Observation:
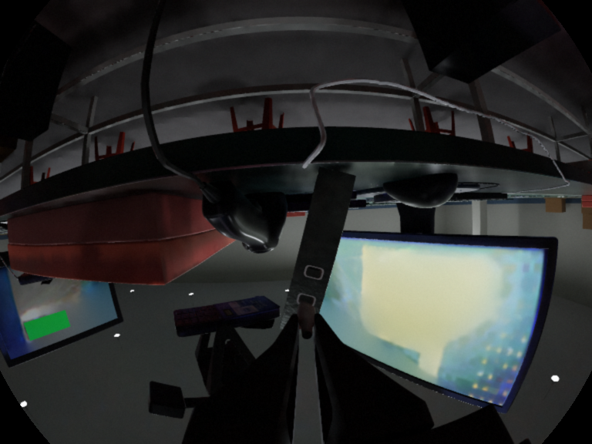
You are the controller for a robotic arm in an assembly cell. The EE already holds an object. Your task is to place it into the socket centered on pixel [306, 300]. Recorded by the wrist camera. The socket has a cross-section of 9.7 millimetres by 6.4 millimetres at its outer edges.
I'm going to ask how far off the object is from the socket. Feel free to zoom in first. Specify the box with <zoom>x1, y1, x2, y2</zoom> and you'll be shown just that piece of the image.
<zoom>260, 270, 360, 370</zoom>
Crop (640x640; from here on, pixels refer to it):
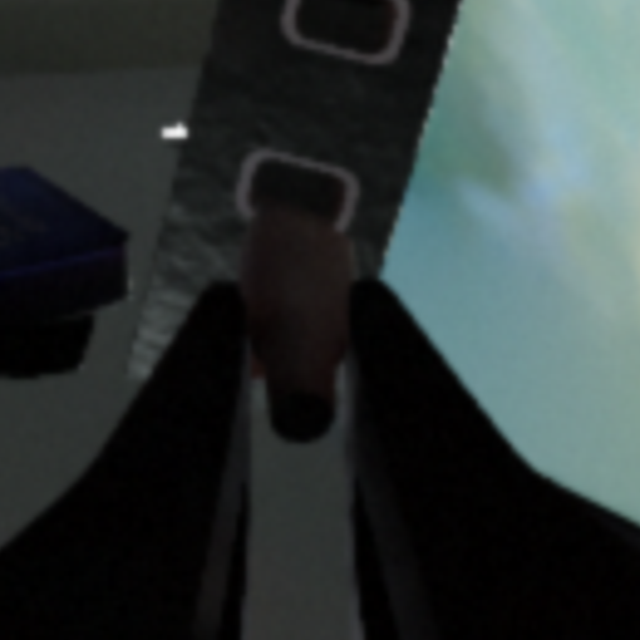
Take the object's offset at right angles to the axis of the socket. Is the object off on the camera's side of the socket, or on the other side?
the camera's side
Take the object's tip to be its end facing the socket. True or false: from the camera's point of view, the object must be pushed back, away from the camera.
True
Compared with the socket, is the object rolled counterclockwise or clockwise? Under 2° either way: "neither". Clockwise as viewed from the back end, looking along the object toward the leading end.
clockwise
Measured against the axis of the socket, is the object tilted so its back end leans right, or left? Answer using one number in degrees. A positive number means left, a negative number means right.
-5
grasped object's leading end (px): (295, 215)
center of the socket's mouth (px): (296, 194)
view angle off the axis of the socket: 23°
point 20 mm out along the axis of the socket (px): (279, 279)
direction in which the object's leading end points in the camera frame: [0.03, -0.08, 1.00]
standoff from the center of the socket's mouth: 22 mm
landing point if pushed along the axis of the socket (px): (313, 125)
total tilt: 5°
